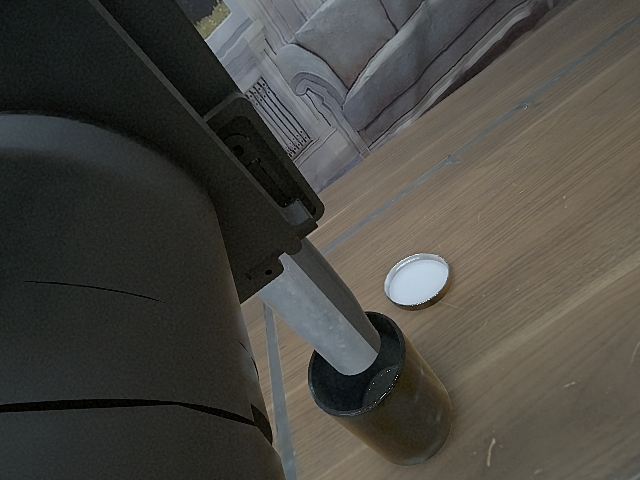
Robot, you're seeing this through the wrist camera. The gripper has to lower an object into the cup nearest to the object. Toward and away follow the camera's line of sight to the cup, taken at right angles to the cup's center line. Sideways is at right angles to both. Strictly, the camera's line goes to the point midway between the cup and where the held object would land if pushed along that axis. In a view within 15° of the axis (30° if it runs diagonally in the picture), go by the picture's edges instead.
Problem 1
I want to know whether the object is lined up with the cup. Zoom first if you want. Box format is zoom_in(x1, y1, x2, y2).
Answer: zoom_in(210, 240, 430, 460)
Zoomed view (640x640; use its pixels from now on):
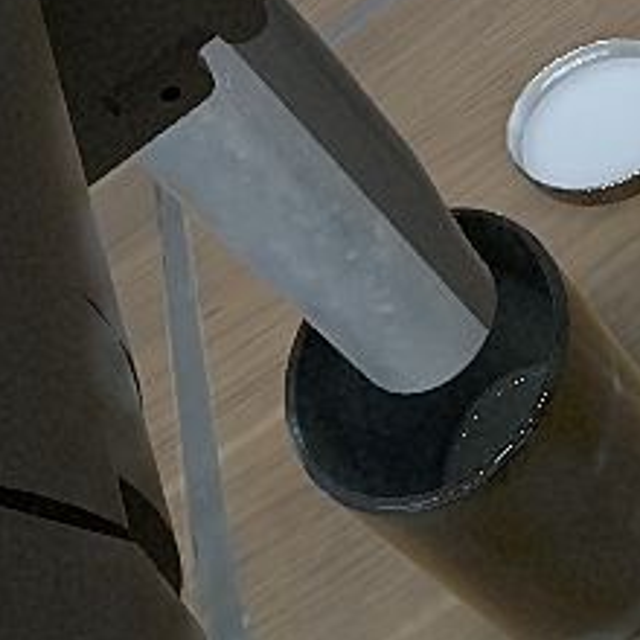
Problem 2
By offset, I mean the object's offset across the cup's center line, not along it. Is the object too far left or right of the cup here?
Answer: right
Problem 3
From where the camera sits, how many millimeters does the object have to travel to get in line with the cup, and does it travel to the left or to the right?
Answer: 6.8 mm, to the left
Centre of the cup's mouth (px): (414, 340)
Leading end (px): (425, 316)
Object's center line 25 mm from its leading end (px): (379, 268)
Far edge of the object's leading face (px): (384, 276)
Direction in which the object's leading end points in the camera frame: [0.55, 0.69, 0.47]
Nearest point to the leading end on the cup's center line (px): (409, 335)
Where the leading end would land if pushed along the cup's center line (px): (429, 322)
